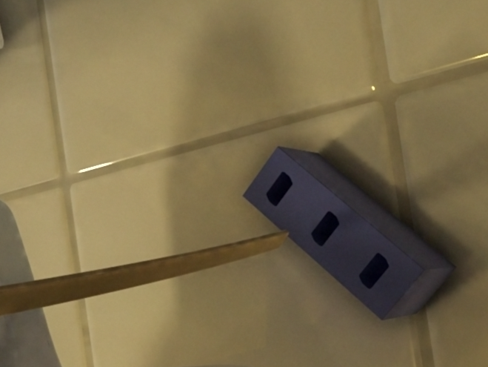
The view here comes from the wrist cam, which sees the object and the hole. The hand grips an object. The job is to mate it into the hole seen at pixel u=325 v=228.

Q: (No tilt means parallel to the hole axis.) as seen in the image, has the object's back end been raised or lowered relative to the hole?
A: it's been lowered.

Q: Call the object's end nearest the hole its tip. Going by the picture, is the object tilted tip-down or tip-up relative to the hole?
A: tip-up

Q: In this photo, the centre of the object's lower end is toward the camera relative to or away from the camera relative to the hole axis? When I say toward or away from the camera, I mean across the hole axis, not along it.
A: away

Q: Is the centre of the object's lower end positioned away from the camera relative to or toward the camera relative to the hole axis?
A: away

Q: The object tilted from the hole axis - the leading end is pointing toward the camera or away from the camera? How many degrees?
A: away, 5.0°
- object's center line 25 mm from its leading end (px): (241, 246)
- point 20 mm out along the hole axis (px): (290, 228)
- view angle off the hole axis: 23.4°

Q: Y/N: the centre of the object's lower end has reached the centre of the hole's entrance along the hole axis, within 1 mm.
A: no
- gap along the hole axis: 12.2 mm
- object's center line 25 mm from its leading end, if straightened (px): (232, 239)
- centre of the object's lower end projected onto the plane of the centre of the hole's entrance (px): (303, 239)
